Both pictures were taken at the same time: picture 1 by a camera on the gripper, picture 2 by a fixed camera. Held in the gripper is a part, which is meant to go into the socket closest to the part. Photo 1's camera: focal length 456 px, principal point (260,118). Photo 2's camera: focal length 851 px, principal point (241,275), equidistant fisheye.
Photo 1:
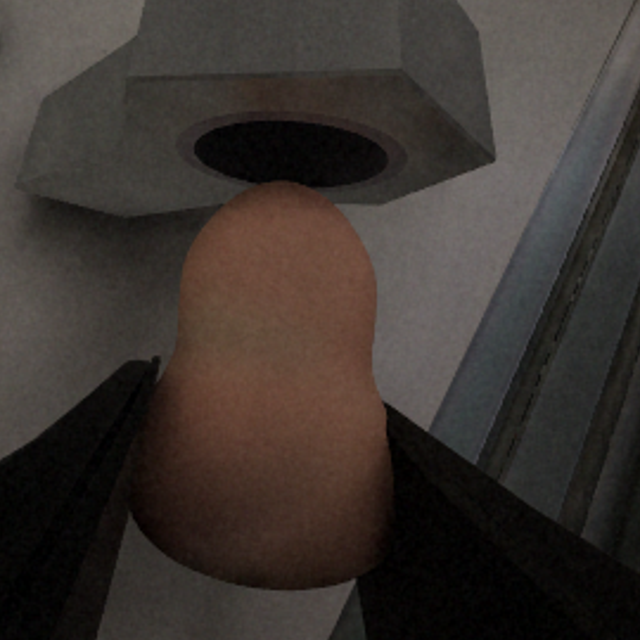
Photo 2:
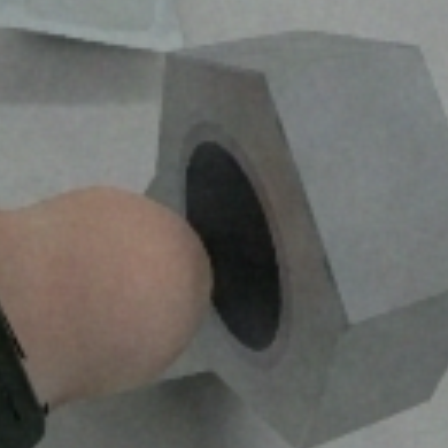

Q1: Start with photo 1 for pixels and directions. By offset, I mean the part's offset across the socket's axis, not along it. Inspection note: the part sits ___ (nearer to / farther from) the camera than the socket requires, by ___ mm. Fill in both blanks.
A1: Farther from, 2 mm
